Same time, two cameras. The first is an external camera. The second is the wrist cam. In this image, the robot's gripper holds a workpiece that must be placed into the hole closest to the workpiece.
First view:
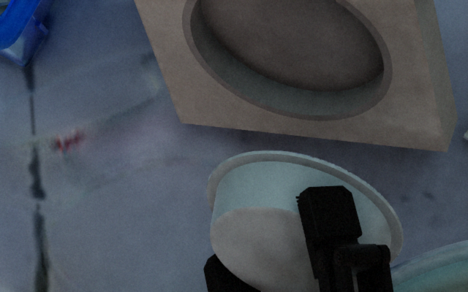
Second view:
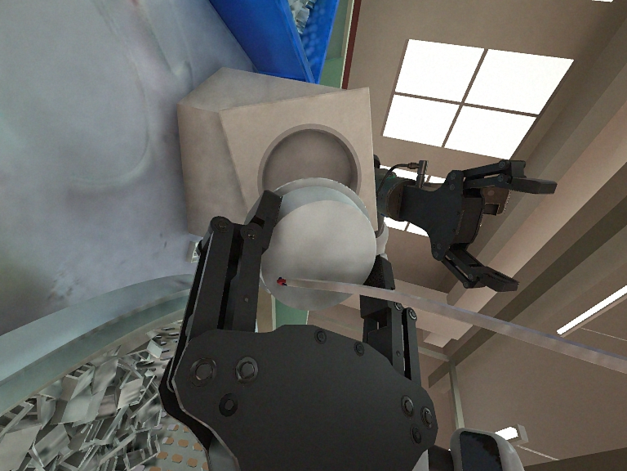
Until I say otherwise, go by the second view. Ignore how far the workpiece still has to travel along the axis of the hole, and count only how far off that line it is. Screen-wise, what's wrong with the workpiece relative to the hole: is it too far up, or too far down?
It's too far down on the screen.

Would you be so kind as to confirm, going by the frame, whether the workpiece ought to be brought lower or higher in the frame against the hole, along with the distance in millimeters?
Higher, 24.7 mm
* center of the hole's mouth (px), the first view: [285, 48]
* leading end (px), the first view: [304, 213]
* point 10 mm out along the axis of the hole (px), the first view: [277, 68]
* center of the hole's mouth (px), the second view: [312, 183]
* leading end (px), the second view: [311, 244]
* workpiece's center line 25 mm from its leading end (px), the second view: [325, 264]
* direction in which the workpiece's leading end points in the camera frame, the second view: [-0.28, -0.35, 0.89]
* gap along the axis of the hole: 58.1 mm
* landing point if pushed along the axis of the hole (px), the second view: [290, 216]
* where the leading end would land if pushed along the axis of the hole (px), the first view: [350, 93]
